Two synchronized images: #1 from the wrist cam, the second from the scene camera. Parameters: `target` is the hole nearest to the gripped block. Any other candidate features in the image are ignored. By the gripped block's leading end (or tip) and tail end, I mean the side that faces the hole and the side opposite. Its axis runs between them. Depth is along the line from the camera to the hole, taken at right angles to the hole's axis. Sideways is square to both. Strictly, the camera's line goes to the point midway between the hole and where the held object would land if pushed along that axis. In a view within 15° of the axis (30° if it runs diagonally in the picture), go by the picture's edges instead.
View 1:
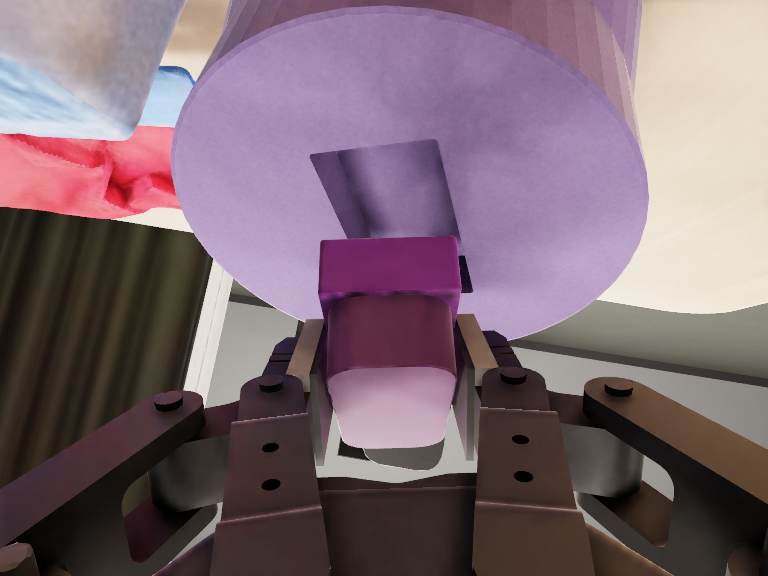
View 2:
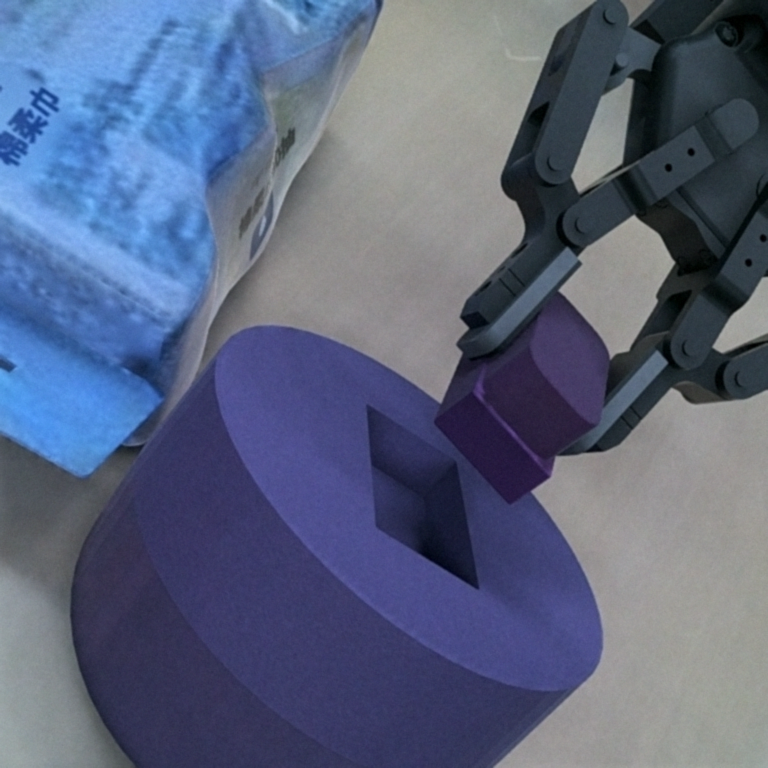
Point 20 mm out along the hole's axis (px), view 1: (391, 281)
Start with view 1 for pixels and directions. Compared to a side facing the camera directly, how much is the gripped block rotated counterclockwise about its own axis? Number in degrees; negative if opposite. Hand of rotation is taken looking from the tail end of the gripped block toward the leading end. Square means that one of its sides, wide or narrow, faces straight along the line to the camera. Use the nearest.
0
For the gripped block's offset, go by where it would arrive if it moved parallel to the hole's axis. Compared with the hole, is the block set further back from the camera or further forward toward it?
Further forward
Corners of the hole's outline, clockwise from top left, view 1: (308, 153), (436, 138), (473, 292), (373, 297)
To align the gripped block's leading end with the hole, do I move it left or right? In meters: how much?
Left, 0.0003 m
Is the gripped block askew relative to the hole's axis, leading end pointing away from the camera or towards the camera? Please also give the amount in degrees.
Towards, 5 degrees
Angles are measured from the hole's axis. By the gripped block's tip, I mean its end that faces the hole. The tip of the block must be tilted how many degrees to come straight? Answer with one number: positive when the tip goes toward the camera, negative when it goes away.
-5°
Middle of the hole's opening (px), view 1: (399, 230)
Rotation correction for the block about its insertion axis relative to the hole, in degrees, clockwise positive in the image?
-14
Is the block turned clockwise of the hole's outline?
Yes.
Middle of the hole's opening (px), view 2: (419, 491)
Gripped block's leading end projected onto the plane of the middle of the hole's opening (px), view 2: (422, 487)
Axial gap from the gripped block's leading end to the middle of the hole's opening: 0.0302 m
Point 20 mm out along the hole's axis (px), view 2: (462, 444)
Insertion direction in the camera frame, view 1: [0.14, -0.80, 0.59]
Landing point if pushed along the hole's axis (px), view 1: (402, 222)
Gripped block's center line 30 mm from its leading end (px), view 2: (567, 356)
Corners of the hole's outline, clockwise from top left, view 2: (366, 403), (456, 461), (479, 591), (374, 527)
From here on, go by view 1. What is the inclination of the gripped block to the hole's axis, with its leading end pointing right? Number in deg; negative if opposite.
-10
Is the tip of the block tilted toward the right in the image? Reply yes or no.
no
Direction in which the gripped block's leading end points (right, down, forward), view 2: [-0.71, 0.57, 0.42]
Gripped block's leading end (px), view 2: (487, 416)
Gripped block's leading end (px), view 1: (389, 302)
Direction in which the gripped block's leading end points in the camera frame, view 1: [-0.02, -0.86, 0.51]
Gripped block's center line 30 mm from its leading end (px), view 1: (392, 407)
